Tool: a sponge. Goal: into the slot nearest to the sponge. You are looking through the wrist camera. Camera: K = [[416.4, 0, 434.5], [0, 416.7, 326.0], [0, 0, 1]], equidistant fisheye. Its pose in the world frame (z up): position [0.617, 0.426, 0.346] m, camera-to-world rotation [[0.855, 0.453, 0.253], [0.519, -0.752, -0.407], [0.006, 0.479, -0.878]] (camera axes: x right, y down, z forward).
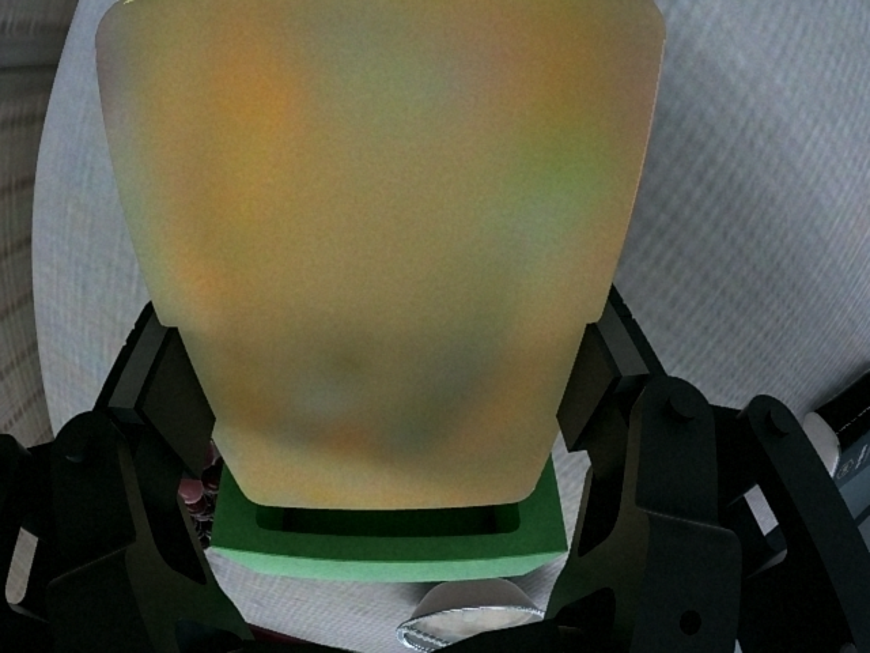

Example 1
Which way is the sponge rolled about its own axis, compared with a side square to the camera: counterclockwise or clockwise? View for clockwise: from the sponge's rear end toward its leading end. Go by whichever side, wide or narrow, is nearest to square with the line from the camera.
clockwise
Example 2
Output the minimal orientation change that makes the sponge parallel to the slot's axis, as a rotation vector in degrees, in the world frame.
[10, 6, -2]
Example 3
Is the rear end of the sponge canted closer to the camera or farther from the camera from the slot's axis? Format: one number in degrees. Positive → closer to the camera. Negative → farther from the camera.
-11
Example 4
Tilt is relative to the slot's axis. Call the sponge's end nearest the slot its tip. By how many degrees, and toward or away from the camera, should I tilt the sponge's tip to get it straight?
11 degrees, away from the camera.
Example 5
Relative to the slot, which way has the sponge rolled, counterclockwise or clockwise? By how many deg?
counterclockwise, 1°
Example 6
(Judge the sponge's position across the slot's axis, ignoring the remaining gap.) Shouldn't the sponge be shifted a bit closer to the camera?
Yes
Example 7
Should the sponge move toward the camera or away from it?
toward
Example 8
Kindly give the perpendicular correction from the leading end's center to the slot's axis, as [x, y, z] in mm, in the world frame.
[0.2, -0.6, 1.7]
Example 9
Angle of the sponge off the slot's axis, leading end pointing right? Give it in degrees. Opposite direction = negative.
1
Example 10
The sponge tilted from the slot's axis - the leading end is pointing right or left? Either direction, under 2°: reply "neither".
neither
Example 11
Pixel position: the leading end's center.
[387, 462]
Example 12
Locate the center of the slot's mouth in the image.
[387, 482]
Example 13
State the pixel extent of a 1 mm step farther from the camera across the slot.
3.2
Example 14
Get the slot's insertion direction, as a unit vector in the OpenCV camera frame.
[-0.08, 0.66, 0.75]
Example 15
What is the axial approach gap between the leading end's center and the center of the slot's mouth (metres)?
0.0107 m
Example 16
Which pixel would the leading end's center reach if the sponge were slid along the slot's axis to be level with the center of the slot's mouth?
[388, 476]
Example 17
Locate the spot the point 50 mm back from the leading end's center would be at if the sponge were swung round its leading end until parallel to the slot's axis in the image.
[384, 348]
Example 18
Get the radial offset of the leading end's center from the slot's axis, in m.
0.0018 m
